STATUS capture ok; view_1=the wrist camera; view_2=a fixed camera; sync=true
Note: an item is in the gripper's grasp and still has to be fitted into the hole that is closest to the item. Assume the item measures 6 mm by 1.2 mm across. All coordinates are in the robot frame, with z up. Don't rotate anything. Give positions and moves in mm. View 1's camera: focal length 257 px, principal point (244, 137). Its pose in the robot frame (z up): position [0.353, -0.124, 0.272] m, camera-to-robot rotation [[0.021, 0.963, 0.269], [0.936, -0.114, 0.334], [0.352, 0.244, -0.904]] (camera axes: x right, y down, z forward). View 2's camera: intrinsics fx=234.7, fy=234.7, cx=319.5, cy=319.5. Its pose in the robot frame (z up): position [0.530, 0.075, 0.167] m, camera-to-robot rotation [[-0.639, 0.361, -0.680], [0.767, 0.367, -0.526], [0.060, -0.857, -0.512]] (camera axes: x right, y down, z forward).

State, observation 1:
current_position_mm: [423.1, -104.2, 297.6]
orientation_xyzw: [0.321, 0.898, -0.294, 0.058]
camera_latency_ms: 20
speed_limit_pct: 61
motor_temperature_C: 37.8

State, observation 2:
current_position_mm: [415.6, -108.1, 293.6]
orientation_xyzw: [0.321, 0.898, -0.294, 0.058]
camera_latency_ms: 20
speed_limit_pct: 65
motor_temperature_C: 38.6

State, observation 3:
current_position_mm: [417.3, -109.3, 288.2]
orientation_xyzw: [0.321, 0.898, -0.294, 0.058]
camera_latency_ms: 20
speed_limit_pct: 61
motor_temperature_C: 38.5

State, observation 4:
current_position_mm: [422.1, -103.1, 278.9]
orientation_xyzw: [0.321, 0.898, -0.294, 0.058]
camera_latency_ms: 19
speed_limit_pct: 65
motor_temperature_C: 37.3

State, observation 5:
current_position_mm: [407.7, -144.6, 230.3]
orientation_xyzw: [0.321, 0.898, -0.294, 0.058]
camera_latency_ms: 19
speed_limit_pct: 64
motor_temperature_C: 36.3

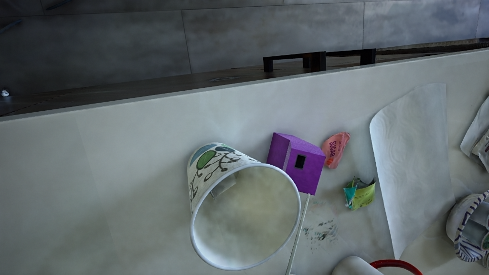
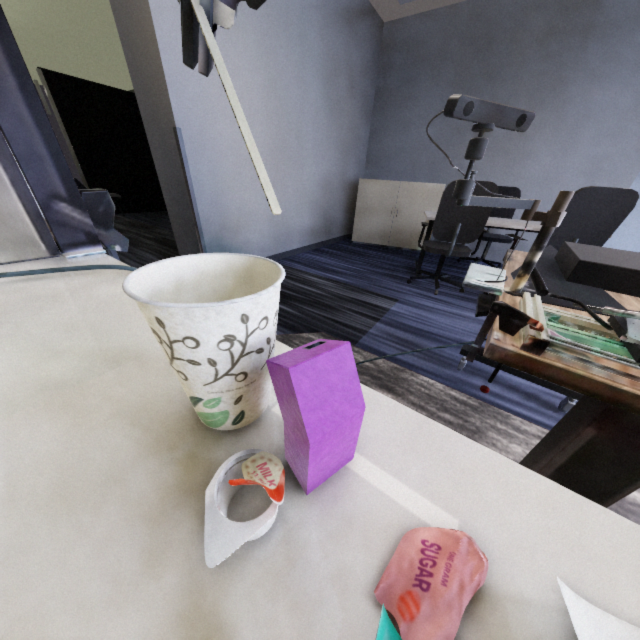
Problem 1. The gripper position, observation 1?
[423.1, -104.2, 297.6]

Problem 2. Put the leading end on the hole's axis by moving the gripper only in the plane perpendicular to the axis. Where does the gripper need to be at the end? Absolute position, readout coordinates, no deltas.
[406.2, -144.0, 230.5]

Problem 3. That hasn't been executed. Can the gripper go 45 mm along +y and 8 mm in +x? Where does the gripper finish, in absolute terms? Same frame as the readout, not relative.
[415.7, -99.6, 230.3]
